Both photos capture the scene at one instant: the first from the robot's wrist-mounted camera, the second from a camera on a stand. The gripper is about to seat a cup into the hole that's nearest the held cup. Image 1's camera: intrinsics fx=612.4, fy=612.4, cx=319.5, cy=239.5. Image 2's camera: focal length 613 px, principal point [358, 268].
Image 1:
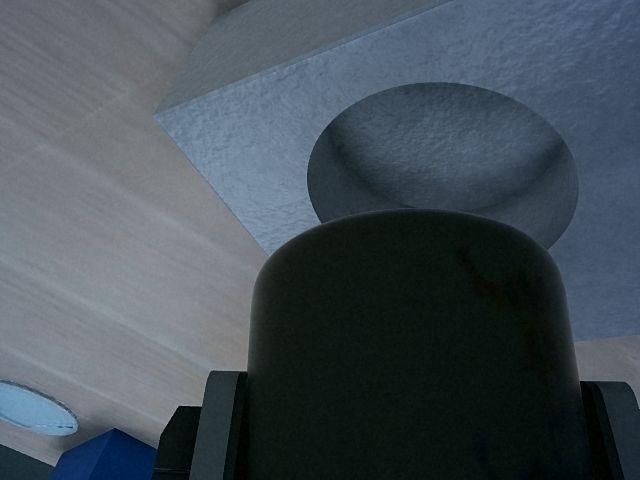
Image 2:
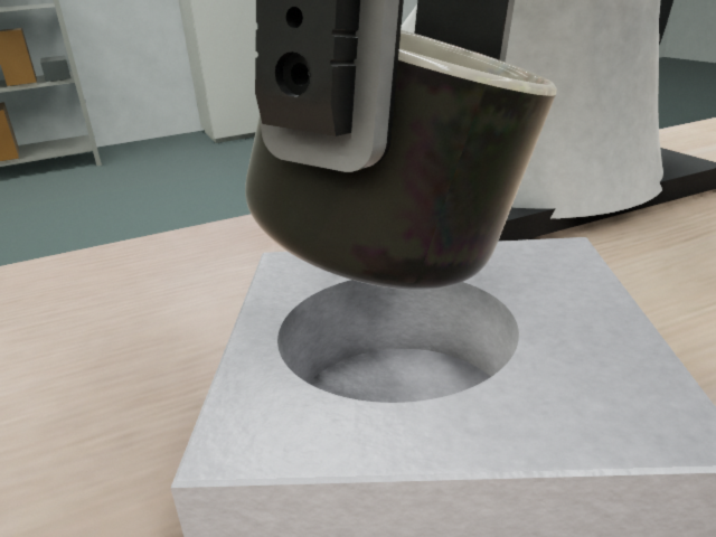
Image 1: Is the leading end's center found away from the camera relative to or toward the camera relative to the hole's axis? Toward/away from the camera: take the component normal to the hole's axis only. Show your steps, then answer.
Image 1: leading end at [403, 267], hole at [436, 197]
Image 2: leading end at [362, 238], hole at [396, 327]
Let g be the gap along the axis, d the offset away from image 1's camera, and s the offset to the right in image 1
s ≈ -5.1 mm
In image 1 it looks 13.9 mm out along the axis: 0.68 g + 0.73 d + 0.02 s = 13.9
In image 2 it looks 20.8 mm out along the axis: 0.85 g - 0.24 d + 0.47 s = 20.8
Solving: g = 25.9 mm, d = -4.9 mm
Final answer: toward
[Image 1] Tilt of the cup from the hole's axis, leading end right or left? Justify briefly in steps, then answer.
Leading end at [403, 267]
30 mm back along its center line: [411, 427]
If it were straight, that would be at [383, 408]
The difference has a component of 29.6 px right
At about 6.09 px/mm, that's 29.6 / 6.09 = 4.9 mm
Its back end leans asin(4.9 / 30) = 9° that way, so its leading end points left
Final answer: left
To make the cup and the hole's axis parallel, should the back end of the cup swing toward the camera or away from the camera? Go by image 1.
toward
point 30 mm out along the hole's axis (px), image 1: [425, 303]
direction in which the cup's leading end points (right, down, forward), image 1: [0.02, -0.90, 0.44]
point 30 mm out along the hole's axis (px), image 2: [391, 217]
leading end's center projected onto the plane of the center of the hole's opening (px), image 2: [369, 332]
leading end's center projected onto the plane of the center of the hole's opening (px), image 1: [415, 178]
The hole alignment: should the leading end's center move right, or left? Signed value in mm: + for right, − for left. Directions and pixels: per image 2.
6.9
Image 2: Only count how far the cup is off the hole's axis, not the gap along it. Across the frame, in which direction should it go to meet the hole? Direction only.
right
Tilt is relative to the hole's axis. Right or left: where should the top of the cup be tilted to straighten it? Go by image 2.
left
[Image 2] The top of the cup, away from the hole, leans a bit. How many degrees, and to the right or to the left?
19° to the right
